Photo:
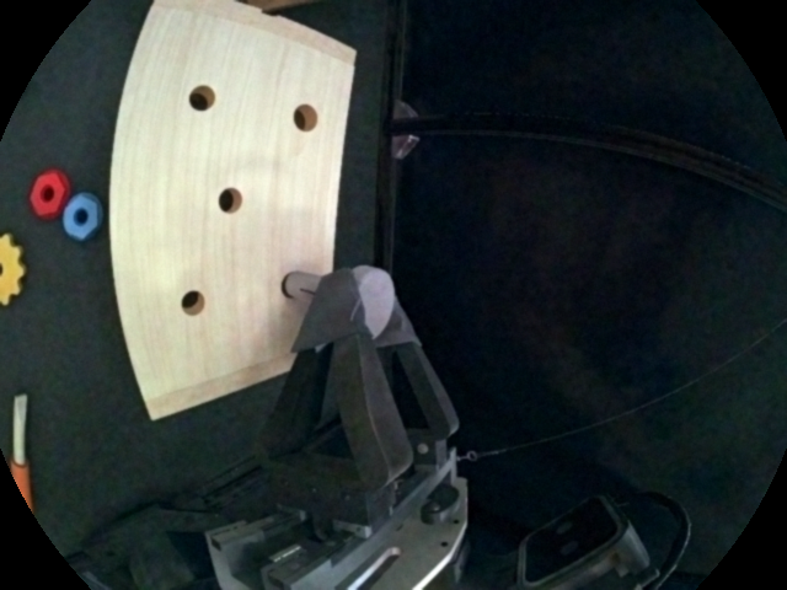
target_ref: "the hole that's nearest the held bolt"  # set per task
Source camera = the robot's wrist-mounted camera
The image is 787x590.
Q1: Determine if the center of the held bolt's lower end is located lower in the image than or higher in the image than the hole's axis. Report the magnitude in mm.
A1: higher, 1 mm

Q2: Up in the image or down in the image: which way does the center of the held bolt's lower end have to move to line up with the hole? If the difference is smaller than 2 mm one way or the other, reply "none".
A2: none

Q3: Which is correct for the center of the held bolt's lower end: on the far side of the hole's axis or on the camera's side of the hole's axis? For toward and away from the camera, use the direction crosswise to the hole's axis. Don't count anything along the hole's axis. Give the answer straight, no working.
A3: camera's side

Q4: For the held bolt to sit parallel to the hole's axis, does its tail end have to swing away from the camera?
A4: no

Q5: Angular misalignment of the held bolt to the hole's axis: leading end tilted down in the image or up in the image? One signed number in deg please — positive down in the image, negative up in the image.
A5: 5

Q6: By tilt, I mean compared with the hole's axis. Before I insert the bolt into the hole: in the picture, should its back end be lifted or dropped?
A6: Dropped

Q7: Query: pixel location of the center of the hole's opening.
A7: (292, 285)

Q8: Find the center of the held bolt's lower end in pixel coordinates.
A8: (295, 283)

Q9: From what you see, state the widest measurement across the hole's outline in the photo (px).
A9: 27 px

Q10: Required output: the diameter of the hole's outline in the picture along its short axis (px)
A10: 21 px

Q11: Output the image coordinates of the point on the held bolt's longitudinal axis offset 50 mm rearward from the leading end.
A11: (366, 304)

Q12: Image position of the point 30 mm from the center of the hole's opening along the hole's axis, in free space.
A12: (325, 299)

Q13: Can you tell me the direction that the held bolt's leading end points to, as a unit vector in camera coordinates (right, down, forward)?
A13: [-0.85, -0.21, 0.48]

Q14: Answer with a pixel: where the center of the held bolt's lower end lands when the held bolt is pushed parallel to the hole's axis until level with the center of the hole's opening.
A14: (291, 281)

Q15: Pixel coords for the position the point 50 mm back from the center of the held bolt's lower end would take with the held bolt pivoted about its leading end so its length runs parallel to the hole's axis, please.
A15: (358, 310)
